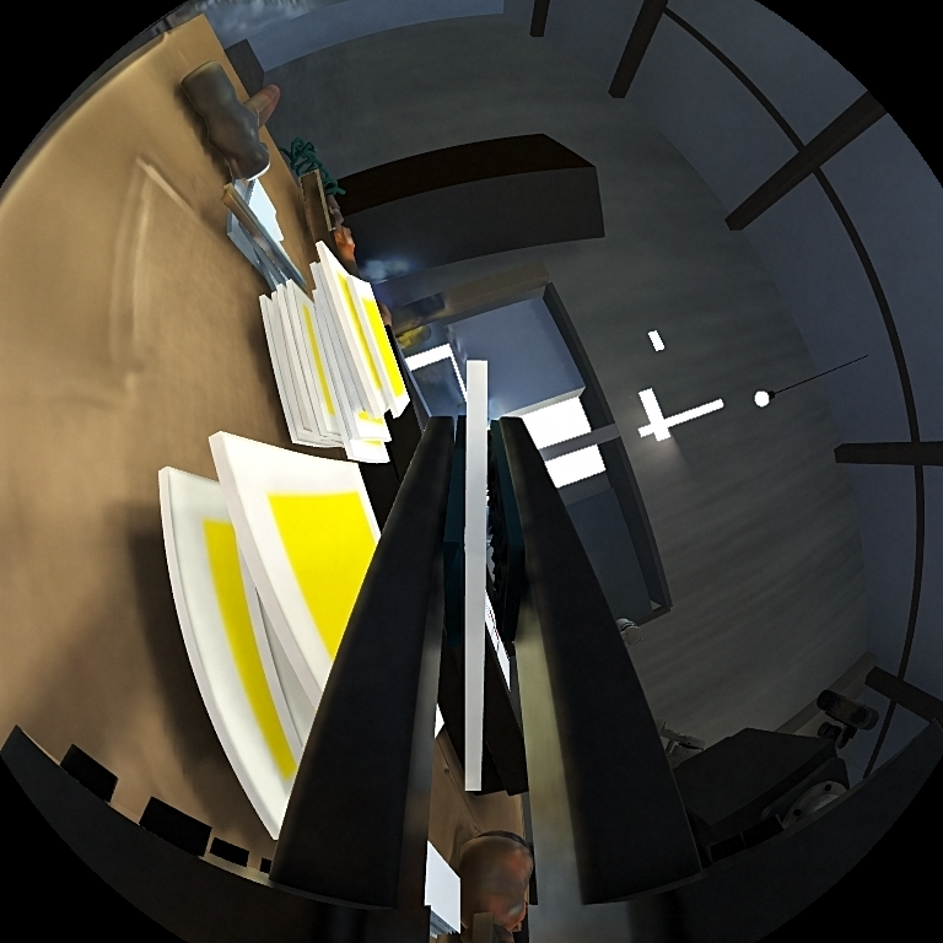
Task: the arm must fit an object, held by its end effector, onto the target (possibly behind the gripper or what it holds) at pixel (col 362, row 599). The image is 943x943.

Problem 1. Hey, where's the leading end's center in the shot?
(467, 565)
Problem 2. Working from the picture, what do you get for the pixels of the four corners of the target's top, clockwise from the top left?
(221, 432), (355, 455), (432, 664), (398, 823)
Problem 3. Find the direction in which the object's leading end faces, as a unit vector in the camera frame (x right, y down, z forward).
[-1.00, -0.01, 0.00]
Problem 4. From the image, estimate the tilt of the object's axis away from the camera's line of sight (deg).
89°
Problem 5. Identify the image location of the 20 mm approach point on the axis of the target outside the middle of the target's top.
(415, 584)
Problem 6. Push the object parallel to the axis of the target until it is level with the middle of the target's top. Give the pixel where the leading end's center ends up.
(361, 597)
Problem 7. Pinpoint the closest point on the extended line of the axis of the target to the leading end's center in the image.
(468, 567)
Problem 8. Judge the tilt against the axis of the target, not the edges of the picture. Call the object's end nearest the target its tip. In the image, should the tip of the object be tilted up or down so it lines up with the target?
down
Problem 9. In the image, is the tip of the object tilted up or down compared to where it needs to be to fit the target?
up
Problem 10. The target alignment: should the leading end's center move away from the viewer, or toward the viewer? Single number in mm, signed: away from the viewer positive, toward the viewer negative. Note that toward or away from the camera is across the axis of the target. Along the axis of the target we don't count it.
1.0
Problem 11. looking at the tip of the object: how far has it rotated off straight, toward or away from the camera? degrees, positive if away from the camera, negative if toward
-5°
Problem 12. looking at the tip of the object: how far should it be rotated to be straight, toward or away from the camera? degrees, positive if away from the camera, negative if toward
+5°
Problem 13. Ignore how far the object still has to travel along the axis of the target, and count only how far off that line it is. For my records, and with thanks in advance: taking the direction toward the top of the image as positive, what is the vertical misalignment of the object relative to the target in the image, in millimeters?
+0.7 mm
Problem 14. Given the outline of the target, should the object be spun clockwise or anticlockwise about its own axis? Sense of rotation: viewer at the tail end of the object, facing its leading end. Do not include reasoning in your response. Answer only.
Clockwise
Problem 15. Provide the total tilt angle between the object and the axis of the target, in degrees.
19°
